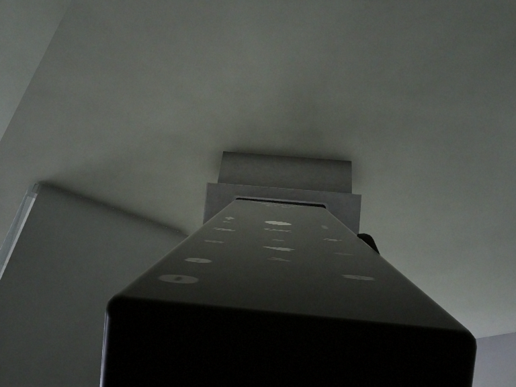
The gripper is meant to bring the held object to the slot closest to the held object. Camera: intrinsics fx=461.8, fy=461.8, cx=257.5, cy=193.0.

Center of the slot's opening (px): [278, 220]
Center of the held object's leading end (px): [278, 220]
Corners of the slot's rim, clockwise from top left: [232, 195], [328, 203], [325, 245], [228, 236]
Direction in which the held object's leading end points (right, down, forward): [0.04, -0.06, 1.00]
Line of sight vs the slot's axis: 2°

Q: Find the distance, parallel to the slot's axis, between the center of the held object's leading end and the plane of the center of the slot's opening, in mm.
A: Can't tell exactly from nearly end-on: roughly 1 to 23 mm. A look from the side would settle it.
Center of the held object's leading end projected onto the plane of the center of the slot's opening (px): [278, 220]

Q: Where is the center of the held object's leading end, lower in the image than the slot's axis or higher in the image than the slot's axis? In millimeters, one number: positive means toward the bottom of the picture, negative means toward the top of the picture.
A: 0.3

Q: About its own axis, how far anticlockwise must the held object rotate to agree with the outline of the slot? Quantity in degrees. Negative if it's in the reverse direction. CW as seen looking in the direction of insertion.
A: 1

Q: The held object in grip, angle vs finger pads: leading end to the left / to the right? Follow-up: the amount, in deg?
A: 1° right

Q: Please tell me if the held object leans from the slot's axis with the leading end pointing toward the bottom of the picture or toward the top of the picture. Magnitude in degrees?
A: 8° up

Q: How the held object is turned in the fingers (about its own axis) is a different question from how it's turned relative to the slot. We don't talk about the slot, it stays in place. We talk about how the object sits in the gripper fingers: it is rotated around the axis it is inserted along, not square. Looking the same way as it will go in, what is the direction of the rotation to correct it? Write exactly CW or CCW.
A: CCW

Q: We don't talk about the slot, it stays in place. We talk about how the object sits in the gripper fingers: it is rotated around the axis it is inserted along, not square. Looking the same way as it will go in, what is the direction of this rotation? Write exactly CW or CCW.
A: CW
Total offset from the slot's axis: 0.3 mm
